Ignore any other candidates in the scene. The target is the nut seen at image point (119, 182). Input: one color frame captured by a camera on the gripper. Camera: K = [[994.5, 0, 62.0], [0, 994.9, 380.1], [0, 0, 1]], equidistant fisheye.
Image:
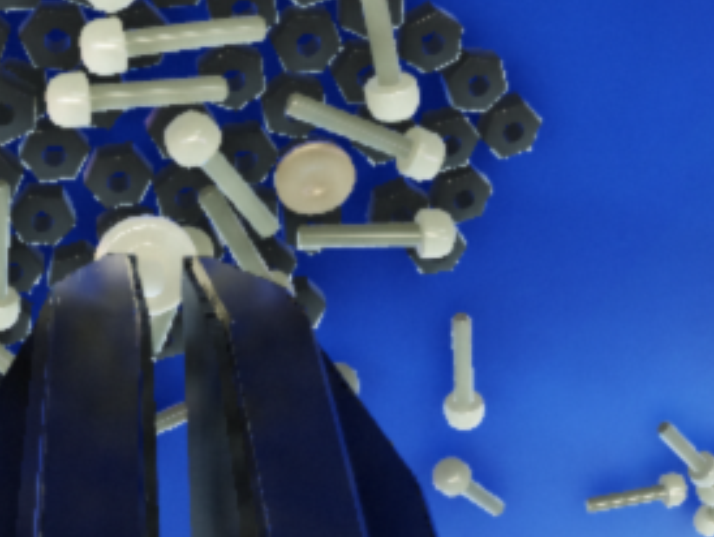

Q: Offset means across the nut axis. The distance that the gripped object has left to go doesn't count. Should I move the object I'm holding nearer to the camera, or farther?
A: I should move it nearer.
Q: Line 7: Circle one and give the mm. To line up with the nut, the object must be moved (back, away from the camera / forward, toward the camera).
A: Forward, toward the camera, 3.3 mm
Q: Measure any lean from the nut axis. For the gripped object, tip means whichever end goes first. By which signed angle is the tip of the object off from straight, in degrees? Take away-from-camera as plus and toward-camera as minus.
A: +13°
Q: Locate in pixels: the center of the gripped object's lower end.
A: (145, 263)
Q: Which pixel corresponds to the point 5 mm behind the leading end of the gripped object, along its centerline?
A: (148, 281)
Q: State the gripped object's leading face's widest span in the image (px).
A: 103
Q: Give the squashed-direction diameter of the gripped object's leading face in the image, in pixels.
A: 93
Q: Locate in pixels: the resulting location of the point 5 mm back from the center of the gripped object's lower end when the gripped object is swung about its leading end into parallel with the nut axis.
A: (149, 290)
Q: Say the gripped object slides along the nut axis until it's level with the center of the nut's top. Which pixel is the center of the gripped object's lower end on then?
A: (137, 202)
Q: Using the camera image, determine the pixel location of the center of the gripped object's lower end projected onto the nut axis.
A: (125, 241)
